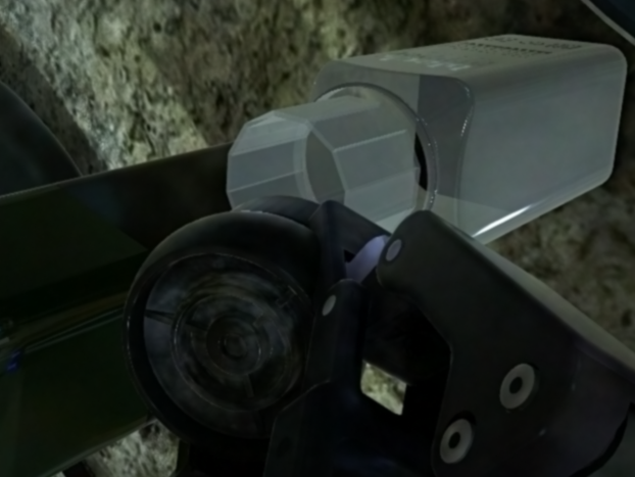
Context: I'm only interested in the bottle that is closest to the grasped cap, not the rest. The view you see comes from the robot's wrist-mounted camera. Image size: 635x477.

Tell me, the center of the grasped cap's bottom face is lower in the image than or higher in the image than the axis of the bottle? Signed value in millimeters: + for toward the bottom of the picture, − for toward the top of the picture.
22.8
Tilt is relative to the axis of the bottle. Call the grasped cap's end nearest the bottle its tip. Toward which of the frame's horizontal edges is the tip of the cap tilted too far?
Toward the top edge
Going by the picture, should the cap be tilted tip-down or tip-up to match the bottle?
tip-down
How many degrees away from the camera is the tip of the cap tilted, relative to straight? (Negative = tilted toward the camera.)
18.4°
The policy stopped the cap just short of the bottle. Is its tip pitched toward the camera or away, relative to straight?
Its tip is pitched away from the camera.
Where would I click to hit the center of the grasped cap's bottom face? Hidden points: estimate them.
(288, 288)
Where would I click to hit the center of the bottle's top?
(284, 191)
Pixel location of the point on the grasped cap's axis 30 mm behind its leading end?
(241, 338)
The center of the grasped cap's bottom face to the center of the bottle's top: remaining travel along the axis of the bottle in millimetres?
10.2 mm
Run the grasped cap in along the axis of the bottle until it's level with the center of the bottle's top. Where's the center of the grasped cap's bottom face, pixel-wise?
(314, 276)
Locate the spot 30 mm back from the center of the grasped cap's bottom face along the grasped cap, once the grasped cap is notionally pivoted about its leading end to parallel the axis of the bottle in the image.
(199, 327)
